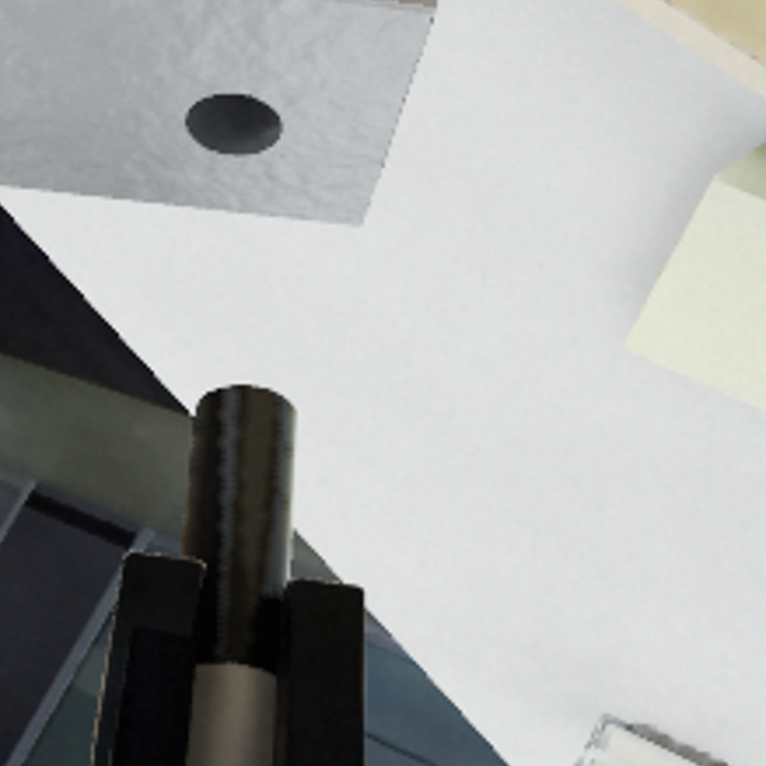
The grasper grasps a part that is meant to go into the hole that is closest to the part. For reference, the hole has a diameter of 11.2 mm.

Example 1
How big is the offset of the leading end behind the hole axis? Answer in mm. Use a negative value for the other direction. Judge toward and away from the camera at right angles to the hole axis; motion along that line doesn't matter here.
-3.7
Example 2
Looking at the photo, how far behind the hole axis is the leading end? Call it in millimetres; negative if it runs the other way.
-3.7
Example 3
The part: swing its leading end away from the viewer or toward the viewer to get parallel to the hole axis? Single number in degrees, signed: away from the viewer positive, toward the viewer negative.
-8
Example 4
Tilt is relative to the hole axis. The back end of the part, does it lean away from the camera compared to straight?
No
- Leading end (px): (246, 411)
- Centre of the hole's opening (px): (234, 125)
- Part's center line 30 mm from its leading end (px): (226, 689)
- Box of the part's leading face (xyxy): [195, 382, 297, 438]
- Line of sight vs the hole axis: 53 degrees
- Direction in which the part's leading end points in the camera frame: [0.05, -0.89, 0.45]
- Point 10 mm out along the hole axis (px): (228, 200)
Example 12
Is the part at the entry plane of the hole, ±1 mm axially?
No
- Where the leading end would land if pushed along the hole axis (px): (266, 107)
